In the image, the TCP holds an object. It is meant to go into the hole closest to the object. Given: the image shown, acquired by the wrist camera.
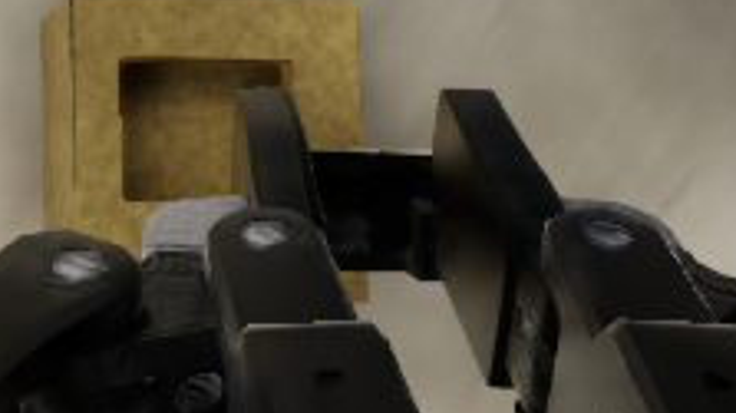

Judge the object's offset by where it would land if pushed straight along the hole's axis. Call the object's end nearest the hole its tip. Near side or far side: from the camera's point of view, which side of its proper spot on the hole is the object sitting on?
Far side

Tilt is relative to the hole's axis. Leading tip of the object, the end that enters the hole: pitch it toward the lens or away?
Toward the lens

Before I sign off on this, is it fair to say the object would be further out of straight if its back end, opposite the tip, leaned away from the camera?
No

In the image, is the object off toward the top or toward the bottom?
Bottom

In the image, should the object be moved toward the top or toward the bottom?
Top

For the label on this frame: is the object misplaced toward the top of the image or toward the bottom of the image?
Bottom

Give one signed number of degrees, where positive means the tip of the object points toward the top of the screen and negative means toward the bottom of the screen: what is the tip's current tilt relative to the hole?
10

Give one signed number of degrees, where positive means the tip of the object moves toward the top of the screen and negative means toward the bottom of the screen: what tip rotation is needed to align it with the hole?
-10
